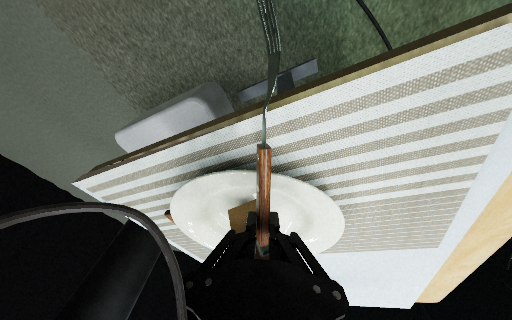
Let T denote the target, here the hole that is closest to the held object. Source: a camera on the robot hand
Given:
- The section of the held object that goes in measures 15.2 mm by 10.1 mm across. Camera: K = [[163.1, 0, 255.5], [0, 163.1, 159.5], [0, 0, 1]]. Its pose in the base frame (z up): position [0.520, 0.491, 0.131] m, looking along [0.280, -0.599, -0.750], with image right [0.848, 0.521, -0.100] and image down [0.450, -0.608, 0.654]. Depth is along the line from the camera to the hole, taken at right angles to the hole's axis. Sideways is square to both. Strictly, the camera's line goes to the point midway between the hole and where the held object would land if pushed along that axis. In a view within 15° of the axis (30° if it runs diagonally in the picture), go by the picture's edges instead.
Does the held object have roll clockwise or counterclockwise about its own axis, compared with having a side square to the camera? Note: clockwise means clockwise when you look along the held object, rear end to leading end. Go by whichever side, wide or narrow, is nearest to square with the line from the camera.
Counterclockwise
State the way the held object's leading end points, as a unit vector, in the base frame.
[0.53, -0.80, 0.28]
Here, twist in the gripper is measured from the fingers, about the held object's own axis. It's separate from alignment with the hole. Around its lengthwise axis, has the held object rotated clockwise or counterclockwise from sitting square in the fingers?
Counterclockwise
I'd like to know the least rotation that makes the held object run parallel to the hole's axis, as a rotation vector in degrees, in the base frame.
[12, 12, 12]
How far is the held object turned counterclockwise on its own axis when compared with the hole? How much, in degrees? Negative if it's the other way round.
-1
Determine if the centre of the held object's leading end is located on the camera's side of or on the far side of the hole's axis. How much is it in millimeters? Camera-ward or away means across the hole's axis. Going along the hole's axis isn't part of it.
Far side, 2.5 mm
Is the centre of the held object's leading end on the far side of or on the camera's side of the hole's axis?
Far side
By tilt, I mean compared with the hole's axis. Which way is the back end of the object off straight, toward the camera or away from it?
Away from the camera, by 9°.
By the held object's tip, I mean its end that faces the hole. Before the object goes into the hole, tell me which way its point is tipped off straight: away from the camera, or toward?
Toward
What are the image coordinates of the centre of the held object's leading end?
(262, 241)
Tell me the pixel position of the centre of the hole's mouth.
(263, 246)
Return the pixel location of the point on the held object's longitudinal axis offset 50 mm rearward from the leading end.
(263, 200)
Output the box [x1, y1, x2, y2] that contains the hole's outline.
[257, 237, 270, 255]
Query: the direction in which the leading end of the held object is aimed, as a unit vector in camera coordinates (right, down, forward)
[0.00, 0.91, 0.41]
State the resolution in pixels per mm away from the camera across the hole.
1.0
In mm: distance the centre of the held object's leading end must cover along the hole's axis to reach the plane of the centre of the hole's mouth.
4.1 mm
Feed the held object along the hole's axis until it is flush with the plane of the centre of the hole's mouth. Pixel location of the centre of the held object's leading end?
(263, 243)
